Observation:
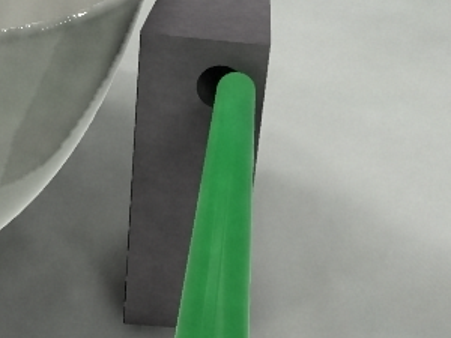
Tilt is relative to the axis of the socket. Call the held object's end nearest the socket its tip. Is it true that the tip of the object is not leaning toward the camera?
Yes
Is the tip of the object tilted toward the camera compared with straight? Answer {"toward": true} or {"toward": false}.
{"toward": false}
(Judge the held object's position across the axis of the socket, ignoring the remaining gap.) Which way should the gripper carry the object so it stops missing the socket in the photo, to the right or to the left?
It should carry it to the left.
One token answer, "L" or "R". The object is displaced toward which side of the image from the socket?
R
